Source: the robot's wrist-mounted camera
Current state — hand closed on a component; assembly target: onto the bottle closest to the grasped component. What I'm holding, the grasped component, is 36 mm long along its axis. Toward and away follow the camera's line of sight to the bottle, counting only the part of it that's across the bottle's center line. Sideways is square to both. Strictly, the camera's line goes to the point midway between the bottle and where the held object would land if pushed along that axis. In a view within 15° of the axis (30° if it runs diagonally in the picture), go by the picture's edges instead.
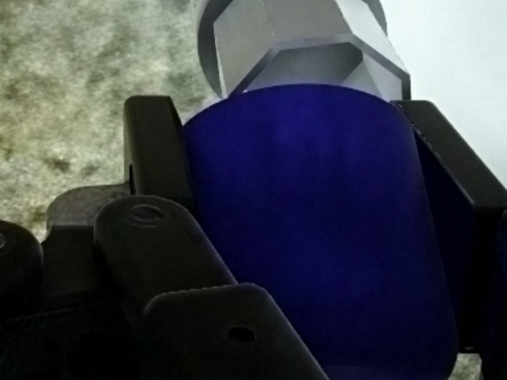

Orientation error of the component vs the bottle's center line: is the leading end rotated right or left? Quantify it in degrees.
9° right

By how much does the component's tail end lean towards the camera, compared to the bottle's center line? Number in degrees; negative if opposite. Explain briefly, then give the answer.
If it were straight, the component would be seen about 29° from end-on
It's seen about 58° from end-on
Its tail end leans 58 - 29 = 29° away from the camera, so its leading end points towards the camera
Final answer: -29

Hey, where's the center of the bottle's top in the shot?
(321, 120)

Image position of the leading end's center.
(289, 155)

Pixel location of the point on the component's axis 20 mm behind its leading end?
(306, 280)

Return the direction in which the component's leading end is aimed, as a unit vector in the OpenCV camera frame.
[0.02, -0.76, 0.65]

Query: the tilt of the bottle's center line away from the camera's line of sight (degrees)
28

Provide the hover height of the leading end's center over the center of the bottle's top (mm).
11.8

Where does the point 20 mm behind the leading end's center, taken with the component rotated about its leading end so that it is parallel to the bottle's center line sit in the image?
(311, 227)

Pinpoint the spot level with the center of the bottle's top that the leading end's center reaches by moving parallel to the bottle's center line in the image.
(278, 120)

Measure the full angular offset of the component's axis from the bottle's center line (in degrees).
30
